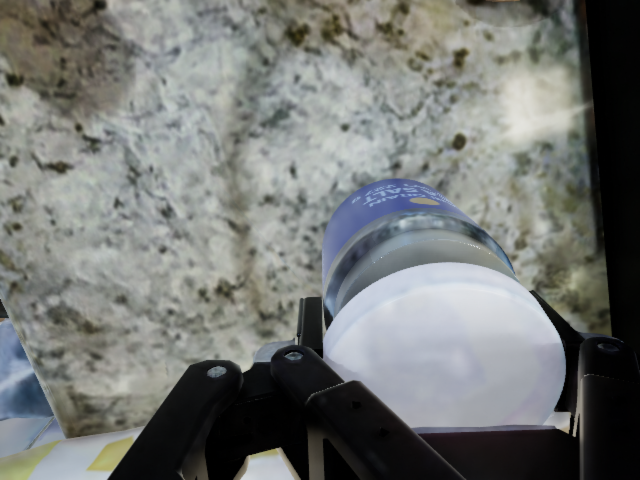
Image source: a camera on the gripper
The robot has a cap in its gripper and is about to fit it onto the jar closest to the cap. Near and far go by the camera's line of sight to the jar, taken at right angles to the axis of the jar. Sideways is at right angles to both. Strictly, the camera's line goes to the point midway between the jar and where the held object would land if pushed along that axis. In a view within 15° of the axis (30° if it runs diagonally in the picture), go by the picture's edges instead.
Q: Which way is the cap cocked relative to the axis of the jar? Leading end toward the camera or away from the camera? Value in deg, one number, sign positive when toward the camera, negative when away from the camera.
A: 8
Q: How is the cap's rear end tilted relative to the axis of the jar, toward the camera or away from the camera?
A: away
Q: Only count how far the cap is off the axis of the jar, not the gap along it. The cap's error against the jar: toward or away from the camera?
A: Away
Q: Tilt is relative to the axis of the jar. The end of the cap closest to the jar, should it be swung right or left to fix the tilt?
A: It should be swung left.
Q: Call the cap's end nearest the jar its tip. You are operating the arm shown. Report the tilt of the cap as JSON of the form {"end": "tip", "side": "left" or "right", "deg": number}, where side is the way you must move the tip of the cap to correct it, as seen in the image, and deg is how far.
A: {"end": "tip", "side": "left", "deg": 4}
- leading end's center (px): (433, 363)
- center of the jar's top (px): (431, 332)
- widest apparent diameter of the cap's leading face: 236 px
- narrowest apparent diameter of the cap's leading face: 180 px
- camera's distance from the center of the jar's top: 15.1 cm
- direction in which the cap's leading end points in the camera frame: [-0.01, -0.43, 0.91]
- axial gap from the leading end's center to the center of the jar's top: 8 mm
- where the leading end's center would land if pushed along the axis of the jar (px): (426, 349)
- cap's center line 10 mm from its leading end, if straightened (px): (441, 383)
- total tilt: 9 deg
